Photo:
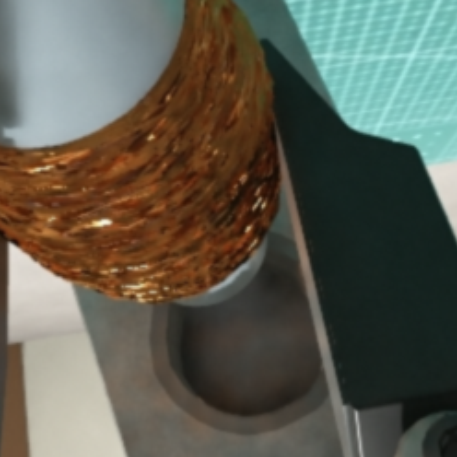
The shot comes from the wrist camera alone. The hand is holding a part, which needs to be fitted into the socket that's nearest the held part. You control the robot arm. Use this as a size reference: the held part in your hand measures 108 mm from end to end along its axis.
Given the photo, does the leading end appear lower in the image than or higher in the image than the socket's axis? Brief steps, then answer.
Leading end at [198, 236], socket at [247, 328]
Gap along the axis ≈ 6.0 mm
Pushed straight in, it lands at [201, 243]
Its miss has a component of 85.0 px up in the image
Scale that way ≈ 5.53 px/mm
Offset = 85.0 / 5.53 = 15.4 mm
=> higher

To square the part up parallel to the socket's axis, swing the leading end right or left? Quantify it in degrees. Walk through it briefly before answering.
Leading end at [198, 236]
50 mm back along its center line: [136, 144]
If it were straight, that would be at [162, 142]
The difference has a component of 25.4 px left
At about 7.93 px/mm, that's 25.4 / 7.93 = 3.2 mm
Its tail end leans asin(3.2 / 50) = 4° that way, so its leading end points right
=> left, 4°

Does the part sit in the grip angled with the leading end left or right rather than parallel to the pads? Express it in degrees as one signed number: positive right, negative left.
2

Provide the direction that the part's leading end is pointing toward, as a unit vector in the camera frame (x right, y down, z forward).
[0.14, 0.38, 0.91]

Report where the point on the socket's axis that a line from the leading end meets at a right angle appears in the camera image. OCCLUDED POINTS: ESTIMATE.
[246, 323]

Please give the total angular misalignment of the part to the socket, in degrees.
4°
